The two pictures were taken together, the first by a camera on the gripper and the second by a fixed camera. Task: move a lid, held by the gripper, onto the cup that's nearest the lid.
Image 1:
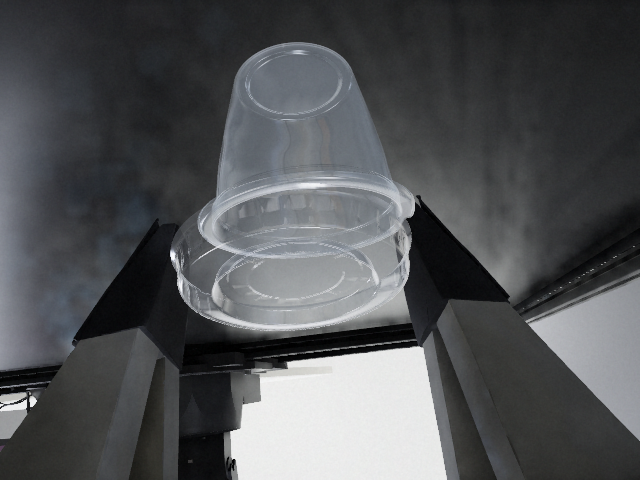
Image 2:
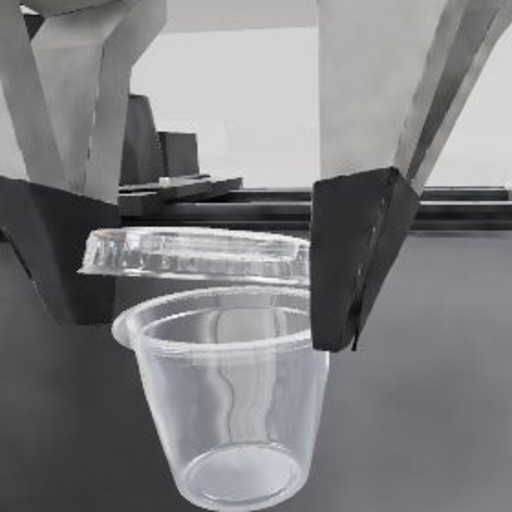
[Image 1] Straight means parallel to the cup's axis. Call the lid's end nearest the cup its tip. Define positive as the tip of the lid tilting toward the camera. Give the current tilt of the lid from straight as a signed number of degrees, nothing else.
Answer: -13
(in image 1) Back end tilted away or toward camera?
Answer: toward
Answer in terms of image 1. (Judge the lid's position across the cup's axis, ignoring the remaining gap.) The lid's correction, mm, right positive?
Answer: 3.4 mm
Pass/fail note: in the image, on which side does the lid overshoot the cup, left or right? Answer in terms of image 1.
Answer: Left
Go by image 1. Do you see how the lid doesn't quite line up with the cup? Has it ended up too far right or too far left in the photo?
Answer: It's ended up too far left.
